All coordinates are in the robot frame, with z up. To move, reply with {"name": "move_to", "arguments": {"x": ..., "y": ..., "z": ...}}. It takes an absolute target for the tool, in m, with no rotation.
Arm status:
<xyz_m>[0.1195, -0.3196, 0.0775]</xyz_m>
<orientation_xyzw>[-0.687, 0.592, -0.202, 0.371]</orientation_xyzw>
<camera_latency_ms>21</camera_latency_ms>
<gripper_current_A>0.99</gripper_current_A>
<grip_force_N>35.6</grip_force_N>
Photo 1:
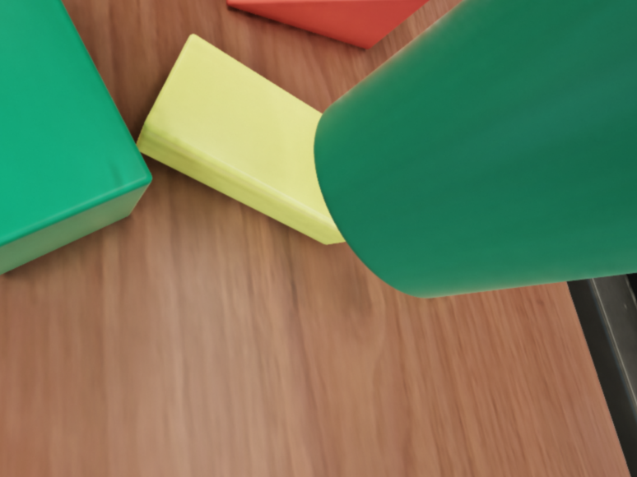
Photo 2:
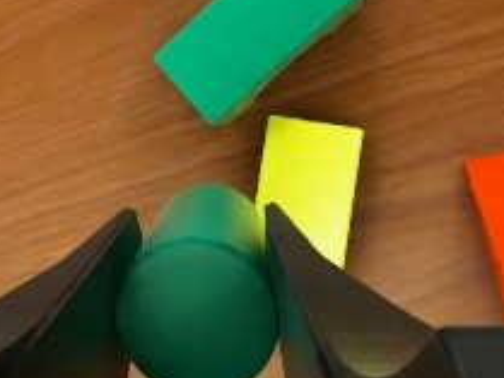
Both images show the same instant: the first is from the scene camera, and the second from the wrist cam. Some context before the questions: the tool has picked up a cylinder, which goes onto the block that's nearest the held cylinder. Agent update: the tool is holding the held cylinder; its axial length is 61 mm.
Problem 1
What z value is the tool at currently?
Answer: 0.0775
